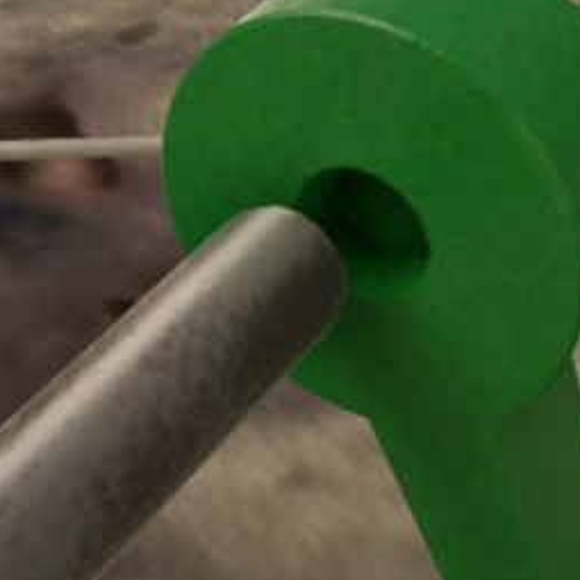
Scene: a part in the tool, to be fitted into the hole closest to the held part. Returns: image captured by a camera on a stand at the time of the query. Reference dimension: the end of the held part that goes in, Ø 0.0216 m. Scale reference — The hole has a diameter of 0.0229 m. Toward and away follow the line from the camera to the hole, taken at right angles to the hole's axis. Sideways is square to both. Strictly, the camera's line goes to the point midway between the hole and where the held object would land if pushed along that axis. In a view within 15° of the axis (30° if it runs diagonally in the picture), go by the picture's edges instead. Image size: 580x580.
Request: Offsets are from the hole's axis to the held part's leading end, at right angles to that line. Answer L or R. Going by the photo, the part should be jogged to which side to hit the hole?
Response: R

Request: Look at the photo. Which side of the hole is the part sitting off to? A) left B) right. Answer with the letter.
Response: A

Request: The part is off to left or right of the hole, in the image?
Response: Left

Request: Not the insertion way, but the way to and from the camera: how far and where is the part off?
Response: 9 mm too far from the camera

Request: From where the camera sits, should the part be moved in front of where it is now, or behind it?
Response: in front
